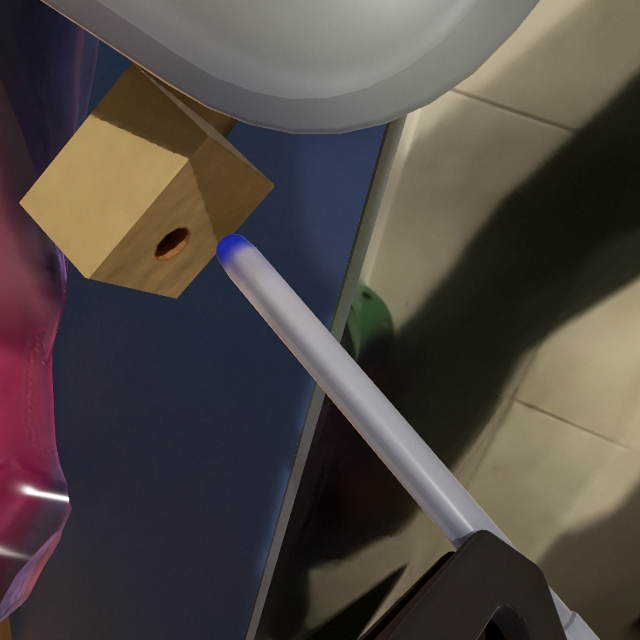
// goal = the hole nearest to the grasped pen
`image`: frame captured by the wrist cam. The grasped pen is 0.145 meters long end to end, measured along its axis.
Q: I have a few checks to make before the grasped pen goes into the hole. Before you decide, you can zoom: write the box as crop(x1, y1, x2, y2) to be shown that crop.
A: crop(90, 130, 340, 380)
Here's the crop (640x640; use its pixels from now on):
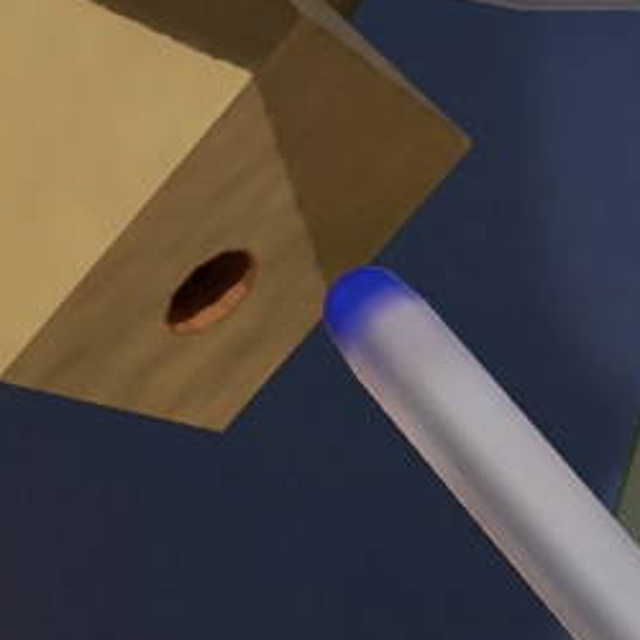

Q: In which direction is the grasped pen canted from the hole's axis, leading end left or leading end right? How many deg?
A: Right, 4 degrees

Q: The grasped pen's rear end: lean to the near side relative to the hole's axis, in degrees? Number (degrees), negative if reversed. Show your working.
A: Leading end at [348, 288]
30 mm back along its center line: [560, 538]
If it were straight, that would be at [578, 521]
The difference has a component of 0.4 px to the far side
At about 3.13 px/mm, that's 0.4 / 3.13 = 0.1 mm
Its rear end leans asin(0.1 / 30) = 0° that way
So: 0

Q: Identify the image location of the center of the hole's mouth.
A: [211, 292]

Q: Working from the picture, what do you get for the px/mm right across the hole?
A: 11.2

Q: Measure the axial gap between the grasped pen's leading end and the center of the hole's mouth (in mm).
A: 9.0 mm

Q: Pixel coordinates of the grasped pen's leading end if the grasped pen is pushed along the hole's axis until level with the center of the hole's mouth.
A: [284, 223]

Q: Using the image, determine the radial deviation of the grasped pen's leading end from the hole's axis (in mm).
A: 8.9 mm
